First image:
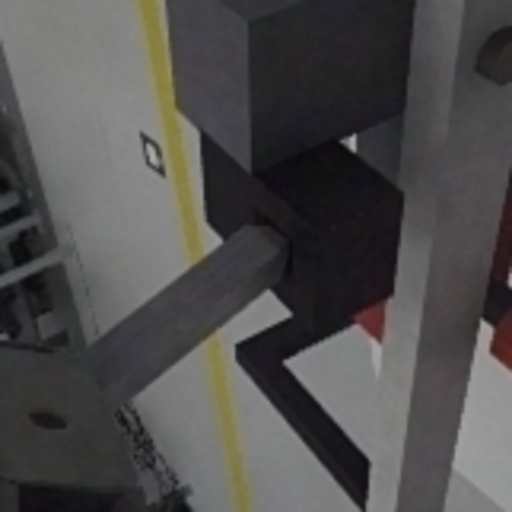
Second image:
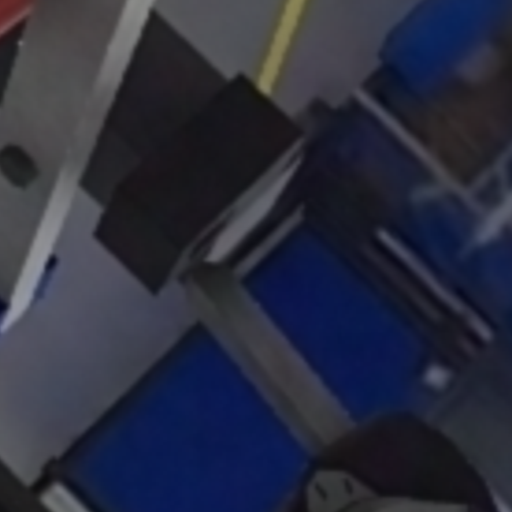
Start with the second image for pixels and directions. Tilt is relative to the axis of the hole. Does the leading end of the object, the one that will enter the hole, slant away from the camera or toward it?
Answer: away
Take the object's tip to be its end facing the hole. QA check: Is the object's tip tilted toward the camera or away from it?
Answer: The tip is tilted 10.0° away from the camera.
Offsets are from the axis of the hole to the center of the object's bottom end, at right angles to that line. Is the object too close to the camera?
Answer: No.
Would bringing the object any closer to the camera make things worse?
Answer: No
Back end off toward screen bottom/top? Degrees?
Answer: Toward screen bottom, 6.5°
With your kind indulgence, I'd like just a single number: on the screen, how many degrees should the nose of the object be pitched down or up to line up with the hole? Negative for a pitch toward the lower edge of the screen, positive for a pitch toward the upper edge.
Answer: -6.5°
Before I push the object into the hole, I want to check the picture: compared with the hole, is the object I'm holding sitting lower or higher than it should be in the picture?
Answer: lower
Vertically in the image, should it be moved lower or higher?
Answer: Higher
